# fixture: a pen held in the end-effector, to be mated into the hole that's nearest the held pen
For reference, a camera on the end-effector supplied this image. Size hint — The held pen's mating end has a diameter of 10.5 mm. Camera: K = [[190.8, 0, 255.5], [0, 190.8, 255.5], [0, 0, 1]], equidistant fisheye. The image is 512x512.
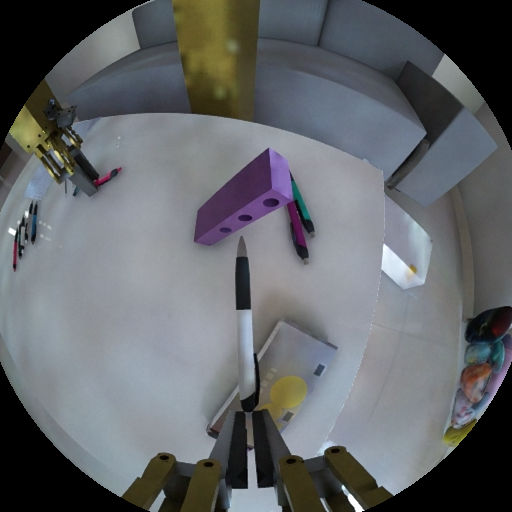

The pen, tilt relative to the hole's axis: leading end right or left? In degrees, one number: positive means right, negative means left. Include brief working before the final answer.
Leading end at (241, 236)
50 mm back along its center line: (243, 302)
If it were straight, that would be at (240, 303)
The difference has a component of 2.4 px right
At about 1.44 px/mm, that's 2.4 / 1.44 = 1.7 mm
Its tail end leans asin(1.7 / 50) = 2° that way, so its leading end points left
Answer: -2
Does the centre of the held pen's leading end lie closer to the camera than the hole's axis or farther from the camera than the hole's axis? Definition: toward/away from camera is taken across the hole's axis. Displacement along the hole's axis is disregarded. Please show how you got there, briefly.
Leading end at (241, 236), hole at (245, 218)
Gap along the axis ≈ 18.6 mm
Pushed straight in, it lands at (242, 215)
Its miss has a component of 3.0 px closer to the camera
Scale that way ≈ 0.59 px/mm
Offset = 3.0 / 0.59 = 5.1 mm
Answer: Closer
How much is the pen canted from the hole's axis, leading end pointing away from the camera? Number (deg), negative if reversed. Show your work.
If it were straight, the pen would be seen about 67° from end-on
It's seen about 67° from end-on
Its tail end leans 67 - 67 = 0°
Answer: 0
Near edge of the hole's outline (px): (245, 214)
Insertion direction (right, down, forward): [-0.01, -0.96, 0.29]
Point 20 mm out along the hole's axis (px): (244, 240)
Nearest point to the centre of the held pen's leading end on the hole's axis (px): (244, 238)
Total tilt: 2°
